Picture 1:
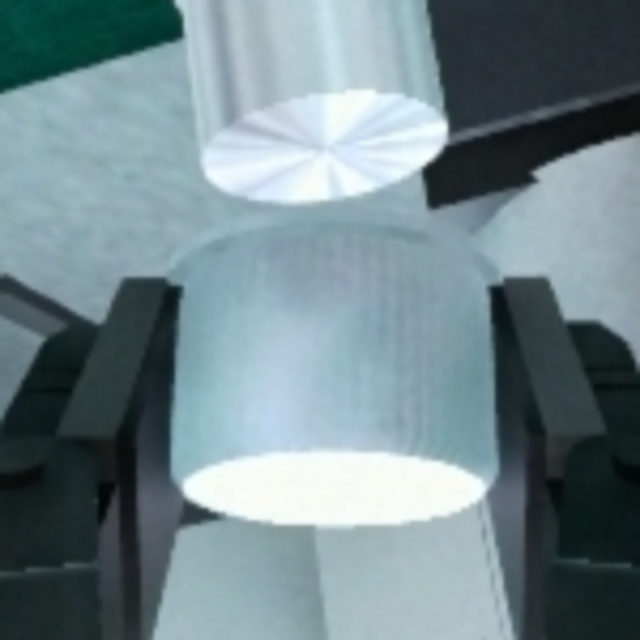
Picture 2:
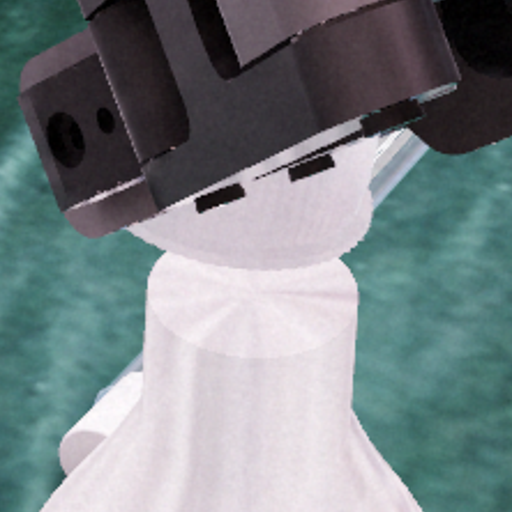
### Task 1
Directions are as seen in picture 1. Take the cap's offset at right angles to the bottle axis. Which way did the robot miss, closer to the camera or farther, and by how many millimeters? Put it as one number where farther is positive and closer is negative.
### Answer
+5.2 mm
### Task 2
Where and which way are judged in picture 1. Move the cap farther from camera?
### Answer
No
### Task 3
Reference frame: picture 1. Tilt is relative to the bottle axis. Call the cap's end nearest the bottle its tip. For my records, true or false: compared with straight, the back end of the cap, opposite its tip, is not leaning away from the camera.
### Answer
True
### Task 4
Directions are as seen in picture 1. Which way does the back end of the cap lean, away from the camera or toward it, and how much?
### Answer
Toward the camera, 2 degrees.
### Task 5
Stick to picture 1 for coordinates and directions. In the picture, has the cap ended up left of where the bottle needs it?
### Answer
Yes
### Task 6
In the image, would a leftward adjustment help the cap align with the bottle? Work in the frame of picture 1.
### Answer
No
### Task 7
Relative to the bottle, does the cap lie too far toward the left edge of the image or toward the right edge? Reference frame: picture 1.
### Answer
It lies too far toward the left edge.
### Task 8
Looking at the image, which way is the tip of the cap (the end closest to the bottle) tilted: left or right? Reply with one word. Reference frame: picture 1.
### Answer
right
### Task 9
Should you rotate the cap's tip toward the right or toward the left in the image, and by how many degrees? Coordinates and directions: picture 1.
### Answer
Toward the left, 9°
